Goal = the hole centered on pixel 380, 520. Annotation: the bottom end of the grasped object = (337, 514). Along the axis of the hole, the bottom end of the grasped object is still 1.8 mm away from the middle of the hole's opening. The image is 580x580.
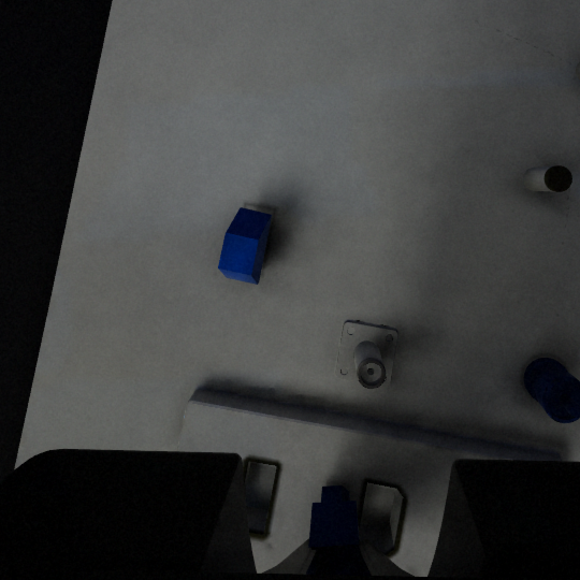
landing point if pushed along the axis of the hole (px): (337, 509)
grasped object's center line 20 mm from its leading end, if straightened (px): (336, 569)
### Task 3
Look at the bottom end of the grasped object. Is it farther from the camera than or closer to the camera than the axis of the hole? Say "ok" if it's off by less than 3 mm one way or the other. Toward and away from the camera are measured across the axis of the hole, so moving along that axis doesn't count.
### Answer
closer
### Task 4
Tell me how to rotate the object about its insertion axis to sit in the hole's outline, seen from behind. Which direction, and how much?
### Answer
Clockwise, 13.9 degrees
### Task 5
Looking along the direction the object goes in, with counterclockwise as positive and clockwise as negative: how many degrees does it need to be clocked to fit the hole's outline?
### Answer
-13.9°
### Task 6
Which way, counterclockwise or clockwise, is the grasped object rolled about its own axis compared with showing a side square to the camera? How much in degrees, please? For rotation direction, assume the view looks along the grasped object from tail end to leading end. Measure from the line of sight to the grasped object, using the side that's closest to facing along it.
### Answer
counterclockwise, 4.4 deg
